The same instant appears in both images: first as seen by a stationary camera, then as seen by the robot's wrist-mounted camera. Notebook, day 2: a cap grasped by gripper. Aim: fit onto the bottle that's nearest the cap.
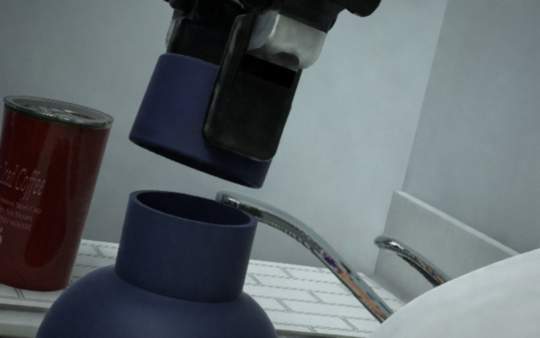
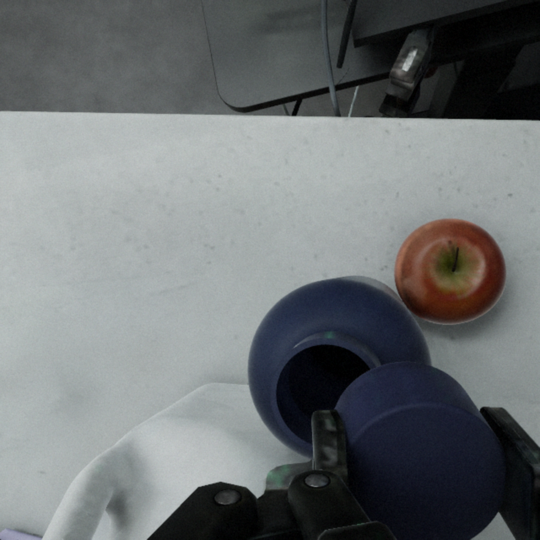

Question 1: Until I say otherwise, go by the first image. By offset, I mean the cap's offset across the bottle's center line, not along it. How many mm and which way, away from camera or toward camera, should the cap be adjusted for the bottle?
24 mm toward the camera.
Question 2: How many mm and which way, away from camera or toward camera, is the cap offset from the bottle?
24 mm away from the camera.
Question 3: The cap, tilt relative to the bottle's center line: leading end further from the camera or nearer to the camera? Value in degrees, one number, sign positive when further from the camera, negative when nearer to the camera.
-13
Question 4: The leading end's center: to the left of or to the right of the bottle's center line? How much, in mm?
left, 2 mm
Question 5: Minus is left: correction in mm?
2 mm
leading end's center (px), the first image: (194, 165)
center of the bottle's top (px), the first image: (193, 208)
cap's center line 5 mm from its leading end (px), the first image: (200, 149)
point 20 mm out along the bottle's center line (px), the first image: (208, 138)
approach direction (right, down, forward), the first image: [-0.22, 0.96, 0.15]
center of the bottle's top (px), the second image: (326, 395)
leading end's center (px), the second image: (402, 428)
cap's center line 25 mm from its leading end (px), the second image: (420, 476)
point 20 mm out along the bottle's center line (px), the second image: (320, 411)
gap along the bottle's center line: 8 mm
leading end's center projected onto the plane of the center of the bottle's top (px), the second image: (401, 421)
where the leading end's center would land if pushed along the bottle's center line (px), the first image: (188, 190)
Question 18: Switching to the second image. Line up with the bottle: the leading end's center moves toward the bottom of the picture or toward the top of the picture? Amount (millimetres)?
up, 7 mm
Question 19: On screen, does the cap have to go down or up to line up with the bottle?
Up
